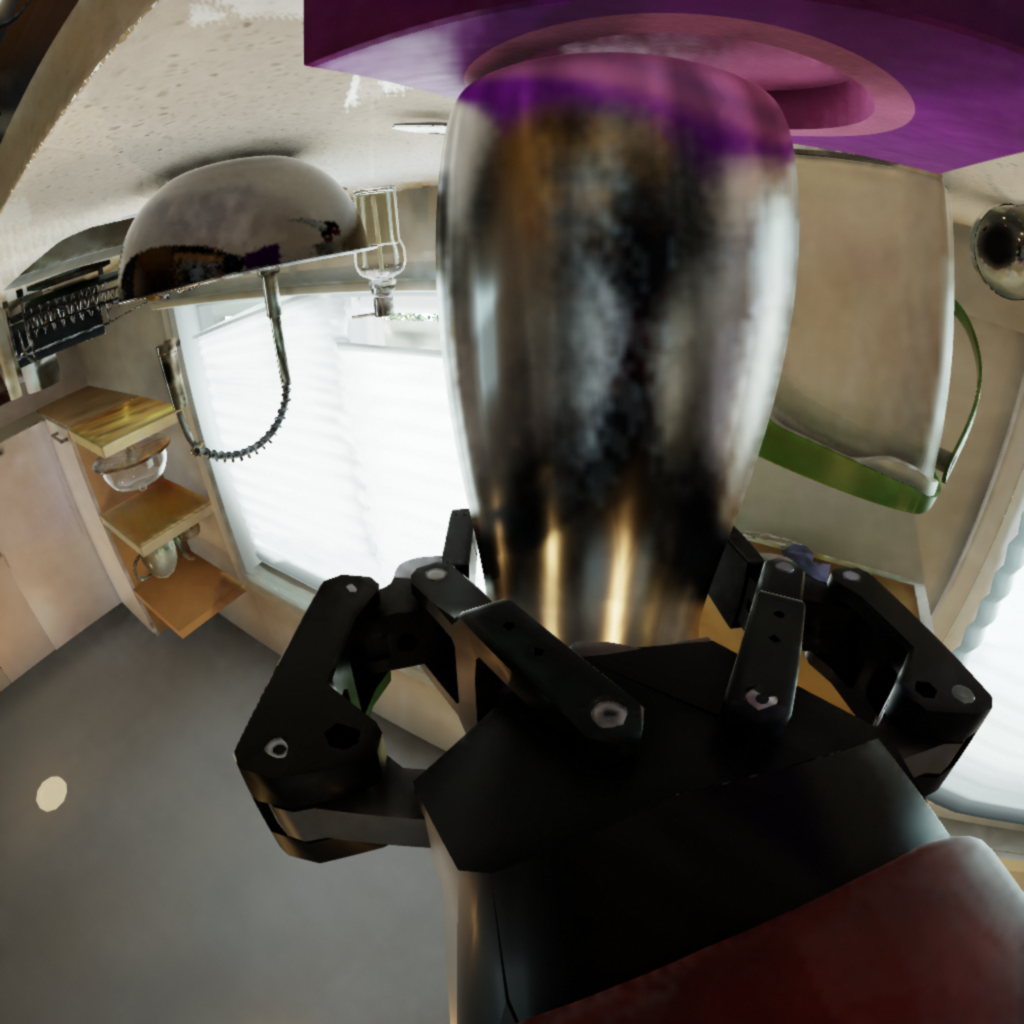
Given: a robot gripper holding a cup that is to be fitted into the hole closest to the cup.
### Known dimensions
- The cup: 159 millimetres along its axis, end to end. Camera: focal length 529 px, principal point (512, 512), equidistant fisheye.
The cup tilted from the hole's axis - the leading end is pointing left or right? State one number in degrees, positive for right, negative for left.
0

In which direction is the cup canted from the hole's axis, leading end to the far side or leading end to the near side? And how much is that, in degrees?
Far side, 3 degrees

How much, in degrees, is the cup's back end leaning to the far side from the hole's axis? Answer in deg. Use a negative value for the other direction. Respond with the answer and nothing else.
-3
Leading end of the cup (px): (620, 102)
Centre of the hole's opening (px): (692, 93)
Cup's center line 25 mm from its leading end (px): (622, 199)
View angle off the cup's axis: 75 degrees
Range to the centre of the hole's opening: 14.0 cm
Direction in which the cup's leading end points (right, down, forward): [-0.03, -0.88, -0.48]
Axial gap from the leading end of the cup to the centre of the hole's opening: 3.5 mm
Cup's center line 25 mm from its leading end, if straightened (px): (621, 199)
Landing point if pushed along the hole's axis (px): (620, 89)
